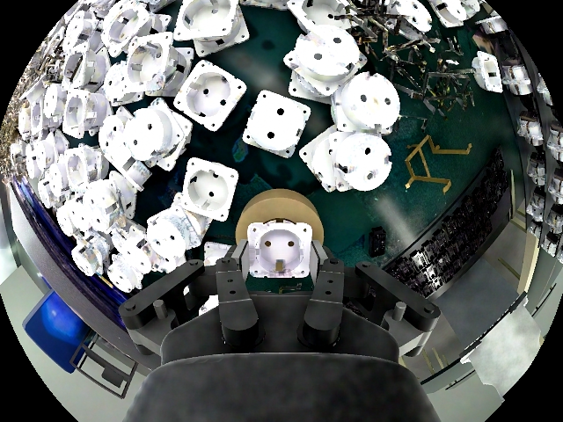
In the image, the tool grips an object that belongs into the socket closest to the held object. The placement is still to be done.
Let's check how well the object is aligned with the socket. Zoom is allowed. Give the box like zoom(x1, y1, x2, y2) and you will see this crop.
zoom(220, 190, 320, 290)
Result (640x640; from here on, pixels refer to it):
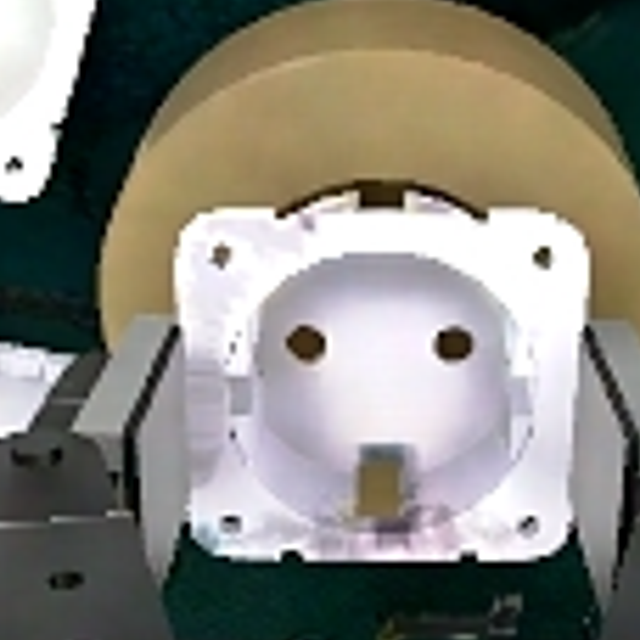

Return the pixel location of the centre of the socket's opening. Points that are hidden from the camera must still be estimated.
(380, 320)

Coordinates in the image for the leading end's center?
(380, 341)

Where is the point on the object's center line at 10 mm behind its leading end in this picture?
(380, 371)

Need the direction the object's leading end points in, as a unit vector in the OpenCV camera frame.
[-0.01, -0.21, 0.98]

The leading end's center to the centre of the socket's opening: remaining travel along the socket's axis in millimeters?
6 mm

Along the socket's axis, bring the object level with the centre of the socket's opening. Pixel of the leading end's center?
(380, 318)

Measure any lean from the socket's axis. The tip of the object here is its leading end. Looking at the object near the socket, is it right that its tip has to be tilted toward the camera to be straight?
Yes

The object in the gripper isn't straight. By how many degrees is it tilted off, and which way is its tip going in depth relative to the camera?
12°, tip away from the camera
